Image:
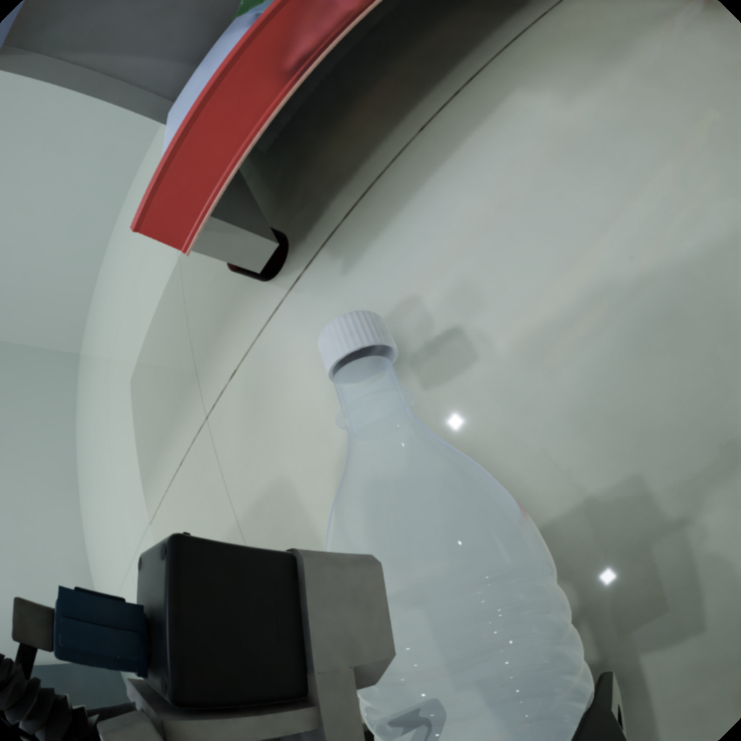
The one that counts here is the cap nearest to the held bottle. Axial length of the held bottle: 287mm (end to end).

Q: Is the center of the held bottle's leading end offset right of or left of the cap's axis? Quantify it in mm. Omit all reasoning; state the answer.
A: Left, 1.8 mm
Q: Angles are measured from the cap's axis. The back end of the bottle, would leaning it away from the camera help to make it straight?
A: Yes
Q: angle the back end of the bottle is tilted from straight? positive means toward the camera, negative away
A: +3°
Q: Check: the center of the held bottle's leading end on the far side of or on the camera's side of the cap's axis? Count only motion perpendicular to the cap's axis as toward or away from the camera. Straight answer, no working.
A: Far side
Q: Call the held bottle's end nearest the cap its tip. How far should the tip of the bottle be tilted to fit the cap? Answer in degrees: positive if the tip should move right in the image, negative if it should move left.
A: -2°
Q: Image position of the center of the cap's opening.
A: (364, 365)
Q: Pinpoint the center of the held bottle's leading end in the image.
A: (362, 373)
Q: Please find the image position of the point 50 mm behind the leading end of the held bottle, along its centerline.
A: (403, 490)
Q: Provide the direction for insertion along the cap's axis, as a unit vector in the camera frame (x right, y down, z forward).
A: [-0.35, -0.83, 0.43]
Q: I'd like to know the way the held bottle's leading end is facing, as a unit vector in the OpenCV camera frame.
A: [-0.30, -0.83, 0.48]
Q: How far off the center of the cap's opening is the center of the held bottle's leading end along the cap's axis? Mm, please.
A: 1.9 mm
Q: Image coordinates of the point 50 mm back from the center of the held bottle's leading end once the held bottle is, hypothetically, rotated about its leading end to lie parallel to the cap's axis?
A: (409, 488)
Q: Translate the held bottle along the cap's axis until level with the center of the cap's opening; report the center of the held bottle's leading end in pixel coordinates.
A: (361, 370)
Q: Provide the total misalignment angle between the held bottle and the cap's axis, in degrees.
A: 4°
